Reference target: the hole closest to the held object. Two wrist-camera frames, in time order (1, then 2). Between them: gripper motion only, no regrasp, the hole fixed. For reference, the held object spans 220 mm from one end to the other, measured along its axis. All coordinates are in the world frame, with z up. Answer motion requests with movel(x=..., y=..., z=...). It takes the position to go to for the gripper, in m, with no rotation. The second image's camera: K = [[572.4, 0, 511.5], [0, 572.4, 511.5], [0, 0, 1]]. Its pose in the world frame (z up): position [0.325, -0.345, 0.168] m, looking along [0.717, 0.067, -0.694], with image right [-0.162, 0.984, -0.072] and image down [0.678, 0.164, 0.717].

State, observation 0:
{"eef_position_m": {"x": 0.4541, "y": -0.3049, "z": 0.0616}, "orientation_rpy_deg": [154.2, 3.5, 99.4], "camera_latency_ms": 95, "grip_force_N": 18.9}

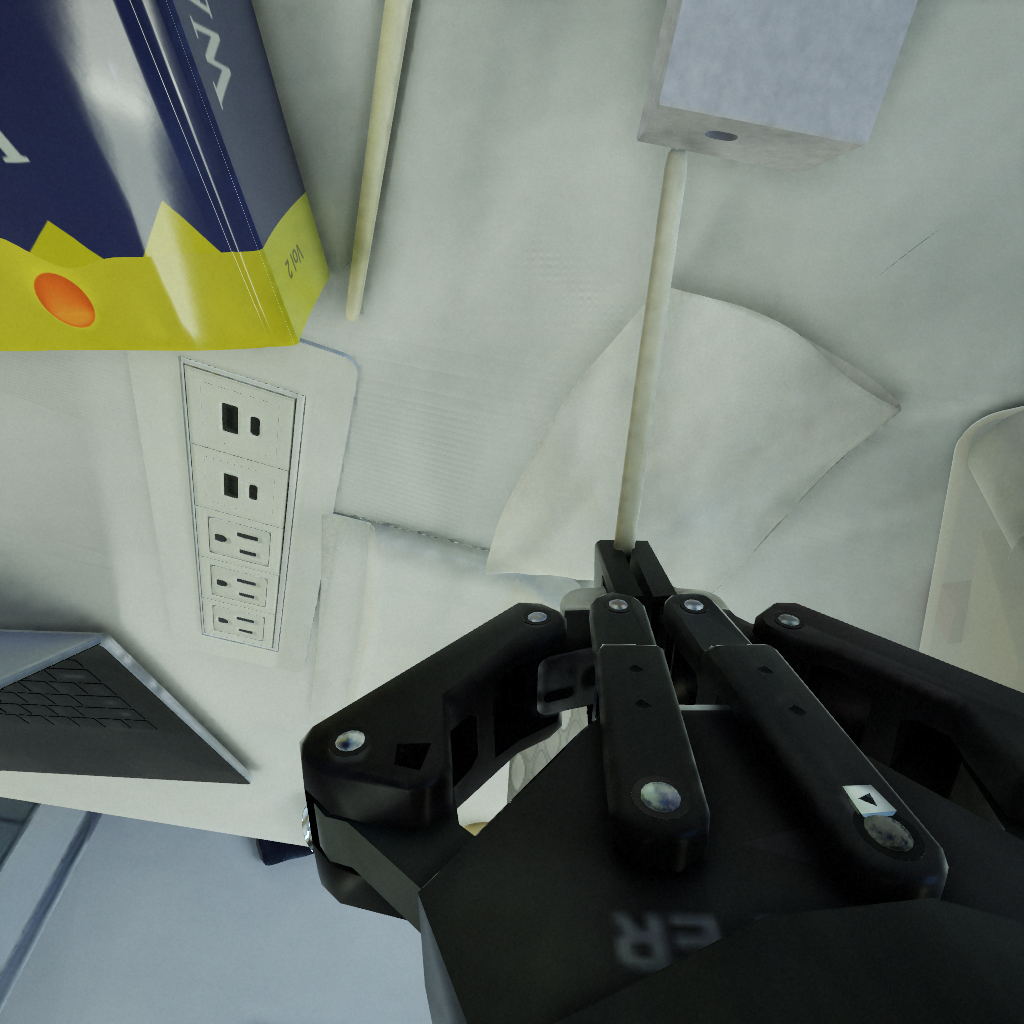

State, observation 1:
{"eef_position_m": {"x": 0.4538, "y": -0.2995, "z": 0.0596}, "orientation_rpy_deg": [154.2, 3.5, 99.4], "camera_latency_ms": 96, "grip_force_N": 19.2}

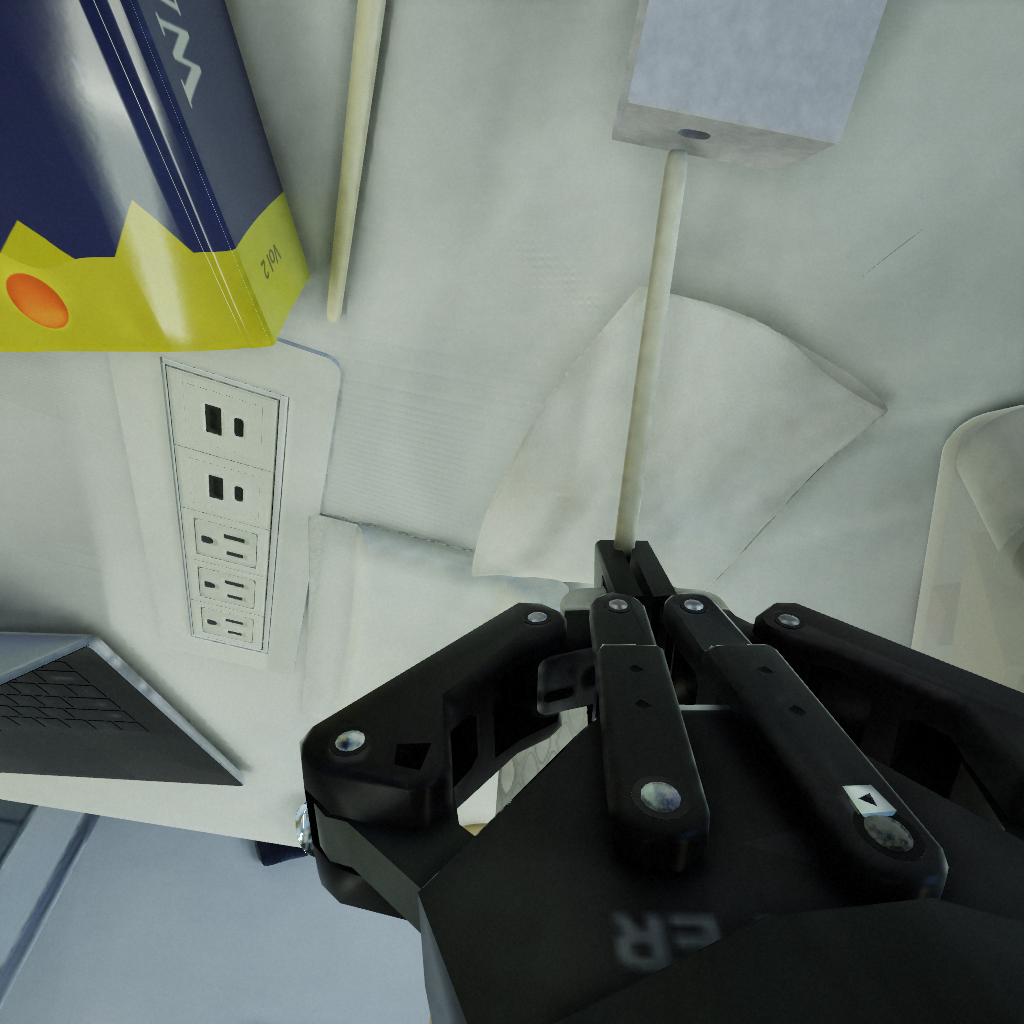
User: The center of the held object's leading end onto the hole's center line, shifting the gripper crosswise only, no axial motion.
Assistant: movel(x=0.4518, y=-0.2984, z=0.0640)
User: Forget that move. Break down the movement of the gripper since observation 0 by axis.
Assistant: {"x": -0.0003, "y": 0.0054, "z": -0.0020}
